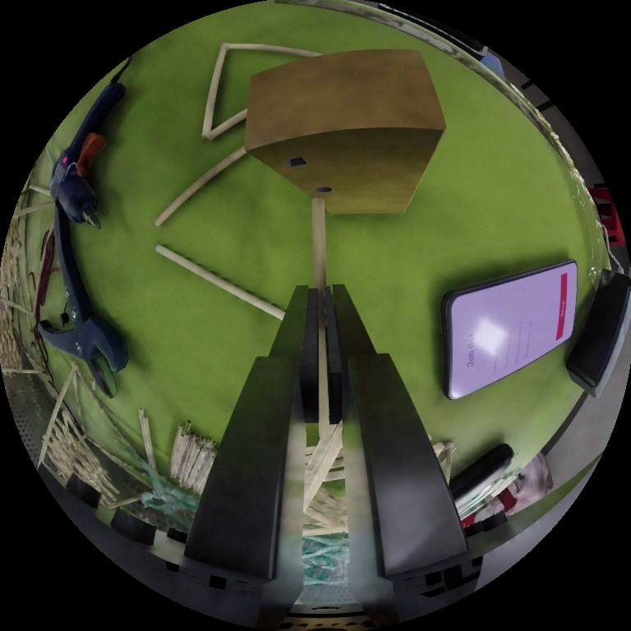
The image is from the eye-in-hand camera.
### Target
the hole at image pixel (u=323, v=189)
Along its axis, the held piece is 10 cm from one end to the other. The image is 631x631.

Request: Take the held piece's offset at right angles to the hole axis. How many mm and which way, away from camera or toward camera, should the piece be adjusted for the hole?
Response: 10 mm toward the camera.
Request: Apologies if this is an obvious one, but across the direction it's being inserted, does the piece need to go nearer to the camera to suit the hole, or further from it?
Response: nearer
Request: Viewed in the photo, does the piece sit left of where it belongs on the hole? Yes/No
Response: Yes
